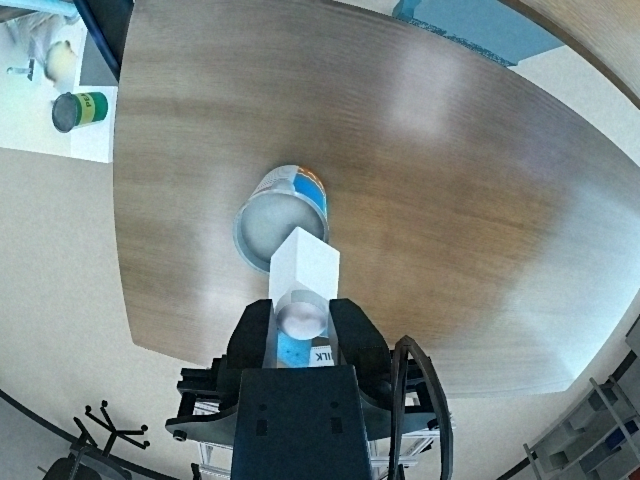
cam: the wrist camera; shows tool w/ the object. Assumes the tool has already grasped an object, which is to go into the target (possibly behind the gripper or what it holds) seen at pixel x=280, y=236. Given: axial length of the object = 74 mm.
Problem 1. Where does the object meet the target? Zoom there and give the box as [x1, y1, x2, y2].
[230, 120, 460, 350]
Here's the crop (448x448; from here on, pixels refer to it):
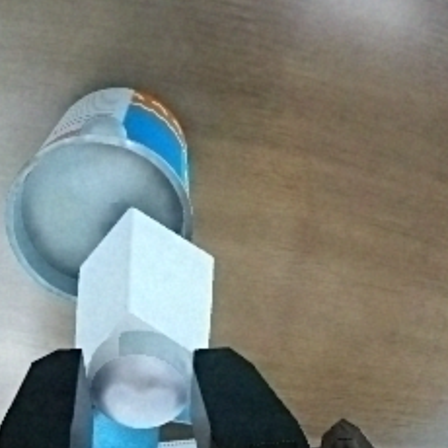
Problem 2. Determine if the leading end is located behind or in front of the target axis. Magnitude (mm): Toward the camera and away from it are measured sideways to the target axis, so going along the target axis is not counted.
behind, 10.4 mm
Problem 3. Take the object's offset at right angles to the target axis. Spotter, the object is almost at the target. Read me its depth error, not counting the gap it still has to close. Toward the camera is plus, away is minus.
-10.4 mm
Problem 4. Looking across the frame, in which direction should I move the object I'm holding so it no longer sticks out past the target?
To the left.
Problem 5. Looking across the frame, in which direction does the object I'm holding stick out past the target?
To the right.
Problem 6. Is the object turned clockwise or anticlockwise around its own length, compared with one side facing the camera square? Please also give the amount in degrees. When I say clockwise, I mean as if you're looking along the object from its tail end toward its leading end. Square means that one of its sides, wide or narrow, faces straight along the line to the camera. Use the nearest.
clockwise, 30°
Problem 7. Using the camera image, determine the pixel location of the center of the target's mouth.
(97, 226)
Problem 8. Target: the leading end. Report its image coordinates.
(147, 264)
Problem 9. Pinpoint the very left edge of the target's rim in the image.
(12, 210)
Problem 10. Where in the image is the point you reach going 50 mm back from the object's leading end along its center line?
(139, 347)
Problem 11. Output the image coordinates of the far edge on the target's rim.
(86, 299)
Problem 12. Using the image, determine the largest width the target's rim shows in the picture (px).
173 px
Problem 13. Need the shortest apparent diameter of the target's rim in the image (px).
156 px
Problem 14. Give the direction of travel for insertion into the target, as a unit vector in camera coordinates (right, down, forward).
[0.00, -0.43, 0.90]
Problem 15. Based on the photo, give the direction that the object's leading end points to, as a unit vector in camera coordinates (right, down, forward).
[0.00, -0.42, 0.91]
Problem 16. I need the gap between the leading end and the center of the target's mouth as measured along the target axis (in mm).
1.5 mm
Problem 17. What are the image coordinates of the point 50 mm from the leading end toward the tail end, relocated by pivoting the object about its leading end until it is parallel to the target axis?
(139, 349)
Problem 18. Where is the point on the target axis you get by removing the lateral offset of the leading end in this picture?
(97, 228)
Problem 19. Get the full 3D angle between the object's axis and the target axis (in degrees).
1°
